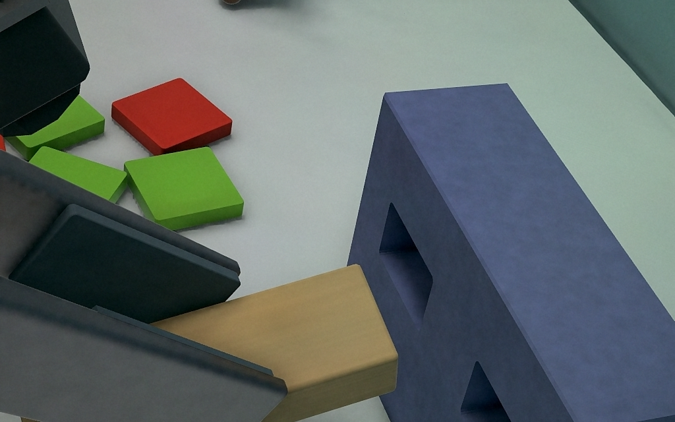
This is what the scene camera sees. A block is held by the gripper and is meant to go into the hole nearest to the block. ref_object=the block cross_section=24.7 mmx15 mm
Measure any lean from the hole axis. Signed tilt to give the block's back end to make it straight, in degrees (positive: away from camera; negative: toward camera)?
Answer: -10°
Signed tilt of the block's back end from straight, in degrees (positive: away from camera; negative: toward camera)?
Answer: +10°
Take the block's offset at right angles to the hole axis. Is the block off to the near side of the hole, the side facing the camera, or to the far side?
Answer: near
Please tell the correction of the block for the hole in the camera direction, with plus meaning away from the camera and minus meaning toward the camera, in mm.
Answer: +11 mm
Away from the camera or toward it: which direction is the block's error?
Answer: Toward the camera.
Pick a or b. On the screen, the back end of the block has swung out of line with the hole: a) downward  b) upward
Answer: a
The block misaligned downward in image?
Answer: Yes
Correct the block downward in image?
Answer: No
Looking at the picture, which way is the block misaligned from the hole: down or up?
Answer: Down
